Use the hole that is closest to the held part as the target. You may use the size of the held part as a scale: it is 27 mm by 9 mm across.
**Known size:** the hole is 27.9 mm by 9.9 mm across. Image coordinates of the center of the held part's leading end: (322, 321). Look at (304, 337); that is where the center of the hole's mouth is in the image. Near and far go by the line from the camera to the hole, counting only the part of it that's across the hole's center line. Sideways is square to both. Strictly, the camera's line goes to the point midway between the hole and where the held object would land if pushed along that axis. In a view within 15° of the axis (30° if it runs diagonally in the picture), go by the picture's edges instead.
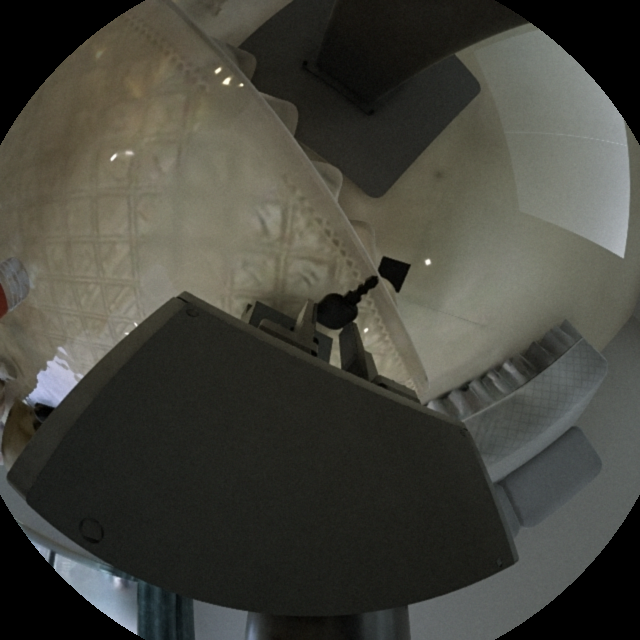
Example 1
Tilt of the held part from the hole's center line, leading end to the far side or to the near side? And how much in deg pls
far side, 7 deg
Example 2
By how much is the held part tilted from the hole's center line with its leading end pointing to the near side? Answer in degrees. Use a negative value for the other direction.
-7
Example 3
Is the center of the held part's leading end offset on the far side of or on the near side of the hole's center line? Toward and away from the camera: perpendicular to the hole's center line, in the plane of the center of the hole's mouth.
far side
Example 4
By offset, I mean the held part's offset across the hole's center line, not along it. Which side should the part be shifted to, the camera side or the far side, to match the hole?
The camera side, 8 mm.
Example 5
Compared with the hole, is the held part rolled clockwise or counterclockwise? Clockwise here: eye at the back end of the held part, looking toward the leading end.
clockwise
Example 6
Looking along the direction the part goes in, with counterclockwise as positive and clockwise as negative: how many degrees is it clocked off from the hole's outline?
-7°
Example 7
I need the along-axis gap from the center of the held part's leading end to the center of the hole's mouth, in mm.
20 mm
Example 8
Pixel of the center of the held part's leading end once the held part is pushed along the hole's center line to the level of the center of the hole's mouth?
(309, 330)
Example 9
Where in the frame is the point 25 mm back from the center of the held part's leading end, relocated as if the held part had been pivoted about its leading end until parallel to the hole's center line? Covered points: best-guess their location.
(343, 308)
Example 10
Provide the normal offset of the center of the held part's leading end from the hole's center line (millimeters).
8 mm
